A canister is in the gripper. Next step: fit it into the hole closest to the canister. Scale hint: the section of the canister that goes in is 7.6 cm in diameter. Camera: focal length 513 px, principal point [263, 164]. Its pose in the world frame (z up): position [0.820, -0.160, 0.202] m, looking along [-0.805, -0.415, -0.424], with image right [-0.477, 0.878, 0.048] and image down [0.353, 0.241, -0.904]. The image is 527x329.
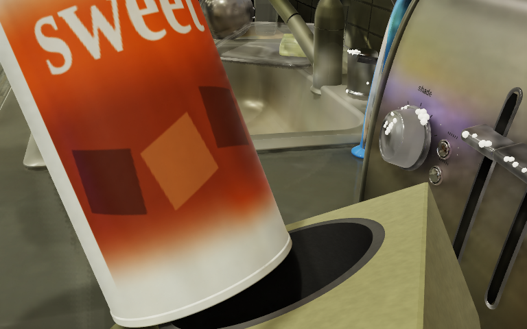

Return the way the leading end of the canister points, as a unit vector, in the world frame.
[0.05, 0.48, -0.88]
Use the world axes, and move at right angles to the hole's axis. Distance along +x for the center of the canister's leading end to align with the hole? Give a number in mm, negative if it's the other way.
2.0
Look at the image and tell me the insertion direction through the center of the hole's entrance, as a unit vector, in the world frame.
[0.06, 0.51, -0.86]
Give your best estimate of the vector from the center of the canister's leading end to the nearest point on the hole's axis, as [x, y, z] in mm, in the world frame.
[2.0, 29.4, 17.6]
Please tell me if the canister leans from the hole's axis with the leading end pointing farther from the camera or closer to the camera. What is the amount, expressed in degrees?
farther, 1 degree
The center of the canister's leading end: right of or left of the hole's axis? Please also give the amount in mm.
left, 23.7 mm
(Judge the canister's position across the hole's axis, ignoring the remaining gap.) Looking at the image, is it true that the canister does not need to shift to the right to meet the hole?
No
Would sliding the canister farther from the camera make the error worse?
Yes
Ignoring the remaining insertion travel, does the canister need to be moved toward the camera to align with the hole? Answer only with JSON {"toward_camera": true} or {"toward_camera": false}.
{"toward_camera": true}
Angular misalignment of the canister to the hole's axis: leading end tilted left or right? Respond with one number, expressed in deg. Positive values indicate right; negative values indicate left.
-1
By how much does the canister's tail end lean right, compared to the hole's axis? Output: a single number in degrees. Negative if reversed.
1
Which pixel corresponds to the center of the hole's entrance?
[269, 269]
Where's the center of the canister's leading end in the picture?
[204, 274]
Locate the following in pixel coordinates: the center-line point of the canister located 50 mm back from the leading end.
[156, 160]
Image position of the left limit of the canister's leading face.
[113, 313]
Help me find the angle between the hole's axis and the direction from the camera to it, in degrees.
73 degrees
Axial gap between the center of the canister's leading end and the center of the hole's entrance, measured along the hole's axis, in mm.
1.8 mm
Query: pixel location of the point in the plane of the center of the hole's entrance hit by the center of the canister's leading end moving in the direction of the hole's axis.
[205, 278]
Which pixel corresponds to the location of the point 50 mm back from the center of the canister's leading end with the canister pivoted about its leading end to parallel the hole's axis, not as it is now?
[154, 161]
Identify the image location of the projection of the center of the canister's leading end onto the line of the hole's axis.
[268, 265]
